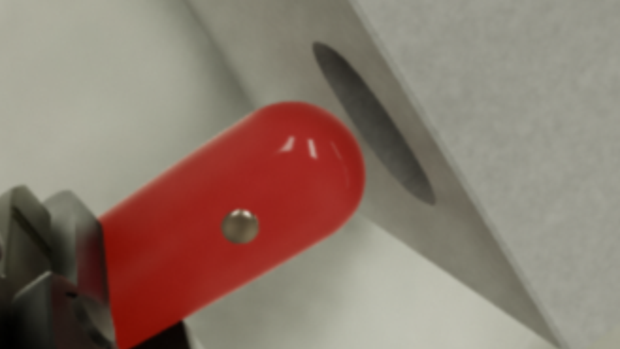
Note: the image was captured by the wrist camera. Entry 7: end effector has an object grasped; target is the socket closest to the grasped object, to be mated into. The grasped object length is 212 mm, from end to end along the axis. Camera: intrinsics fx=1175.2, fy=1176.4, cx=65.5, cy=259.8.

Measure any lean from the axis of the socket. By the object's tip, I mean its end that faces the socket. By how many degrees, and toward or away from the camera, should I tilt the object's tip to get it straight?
16.3 degrees, away from the camera.

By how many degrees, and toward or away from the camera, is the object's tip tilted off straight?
16.3 degrees, toward the camera.

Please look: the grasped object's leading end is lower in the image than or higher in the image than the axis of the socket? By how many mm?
0.2 mm higher

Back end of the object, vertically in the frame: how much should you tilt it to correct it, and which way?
5.0°, down

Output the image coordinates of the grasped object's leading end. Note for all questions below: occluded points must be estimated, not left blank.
[354, 136]

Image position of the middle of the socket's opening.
[373, 124]

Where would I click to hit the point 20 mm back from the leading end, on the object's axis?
[215, 221]

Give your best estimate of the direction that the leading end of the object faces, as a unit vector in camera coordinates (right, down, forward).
[0.79, -0.50, -0.35]

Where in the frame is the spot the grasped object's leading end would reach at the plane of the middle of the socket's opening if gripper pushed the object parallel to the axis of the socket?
[371, 123]

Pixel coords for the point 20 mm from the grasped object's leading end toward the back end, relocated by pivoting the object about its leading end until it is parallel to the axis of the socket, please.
[219, 234]

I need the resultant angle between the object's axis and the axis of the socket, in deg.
17.0
